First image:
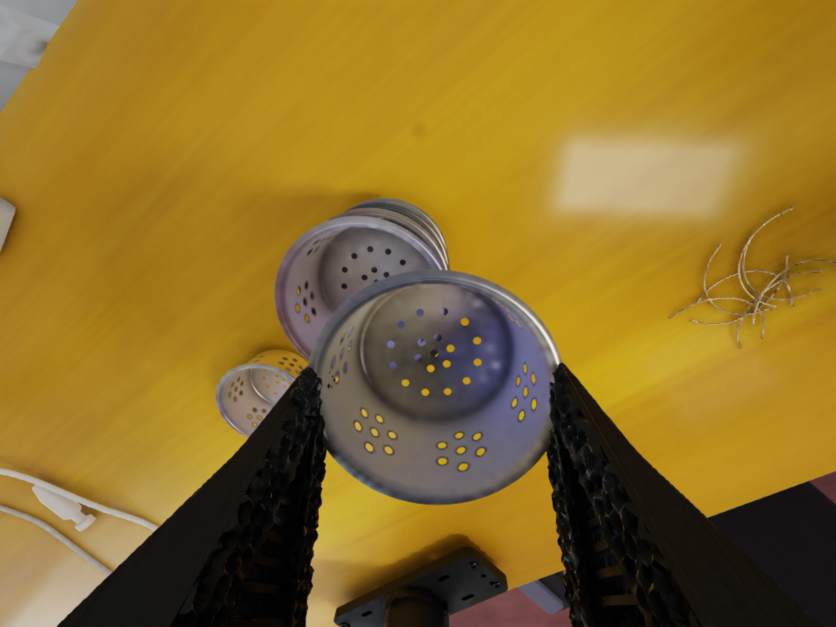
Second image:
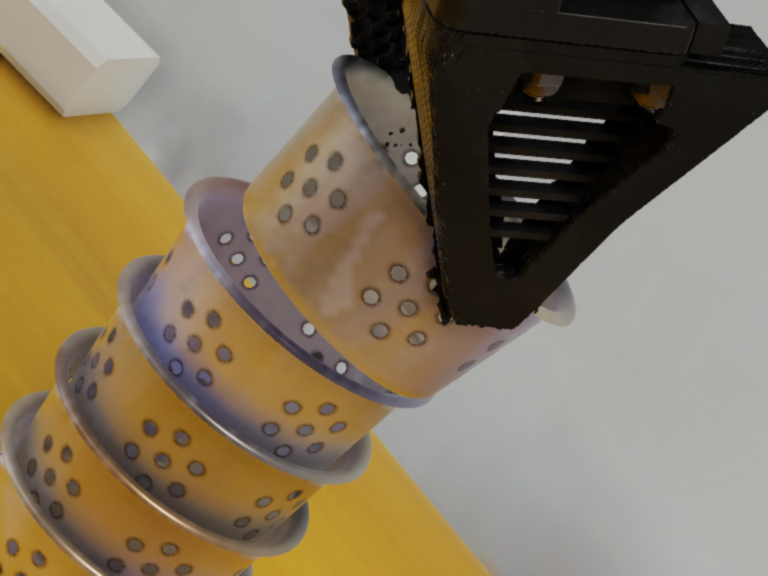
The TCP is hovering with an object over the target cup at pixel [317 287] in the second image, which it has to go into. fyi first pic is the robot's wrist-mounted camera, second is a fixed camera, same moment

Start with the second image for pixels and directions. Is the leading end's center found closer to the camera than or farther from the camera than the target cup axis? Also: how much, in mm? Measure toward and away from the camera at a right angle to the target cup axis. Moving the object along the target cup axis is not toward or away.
Closer, 31.5 mm
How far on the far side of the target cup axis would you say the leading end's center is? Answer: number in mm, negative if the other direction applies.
-31.5
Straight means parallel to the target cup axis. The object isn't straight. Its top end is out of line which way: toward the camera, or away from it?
away
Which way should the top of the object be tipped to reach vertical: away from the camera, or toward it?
toward
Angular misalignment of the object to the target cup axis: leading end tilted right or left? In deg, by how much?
Left, 7°
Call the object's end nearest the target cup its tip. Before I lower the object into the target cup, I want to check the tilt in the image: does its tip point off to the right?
No
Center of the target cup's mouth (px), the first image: (363, 309)
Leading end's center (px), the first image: (434, 352)
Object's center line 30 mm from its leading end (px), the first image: (433, 389)
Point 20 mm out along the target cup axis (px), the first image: (352, 330)
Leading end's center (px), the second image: (336, 294)
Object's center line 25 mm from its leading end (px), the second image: (421, 219)
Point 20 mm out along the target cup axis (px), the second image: (371, 225)
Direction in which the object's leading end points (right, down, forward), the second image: [-0.72, 0.64, 0.27]
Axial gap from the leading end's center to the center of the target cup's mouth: 13.6 mm
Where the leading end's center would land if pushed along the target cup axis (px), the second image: (297, 339)
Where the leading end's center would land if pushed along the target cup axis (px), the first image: (434, 336)
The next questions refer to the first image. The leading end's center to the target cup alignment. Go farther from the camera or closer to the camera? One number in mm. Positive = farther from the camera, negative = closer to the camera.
-4.7
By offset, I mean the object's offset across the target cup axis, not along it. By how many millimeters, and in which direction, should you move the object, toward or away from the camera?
4.7 mm toward the camera
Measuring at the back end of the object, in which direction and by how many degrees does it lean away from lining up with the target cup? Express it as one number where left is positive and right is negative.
+2°
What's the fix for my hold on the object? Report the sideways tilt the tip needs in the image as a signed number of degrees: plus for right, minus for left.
-2°
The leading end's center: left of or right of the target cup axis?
Right
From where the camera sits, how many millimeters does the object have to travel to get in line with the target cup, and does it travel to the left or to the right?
31.4 mm, to the left
